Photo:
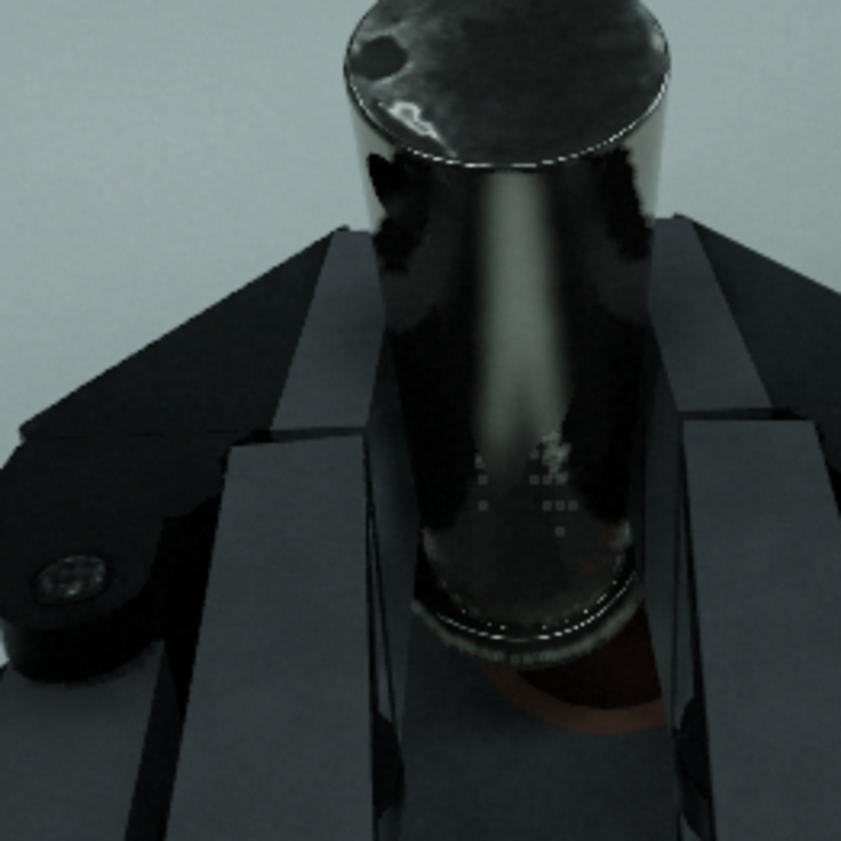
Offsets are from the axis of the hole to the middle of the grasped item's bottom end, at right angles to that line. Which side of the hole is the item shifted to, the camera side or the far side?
The camera side, 3.3 mm.

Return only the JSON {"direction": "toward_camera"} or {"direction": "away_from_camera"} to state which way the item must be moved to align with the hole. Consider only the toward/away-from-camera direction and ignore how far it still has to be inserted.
{"direction": "away_from_camera"}

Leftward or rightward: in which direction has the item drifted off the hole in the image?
Leftward

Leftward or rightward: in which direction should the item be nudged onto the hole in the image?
Rightward
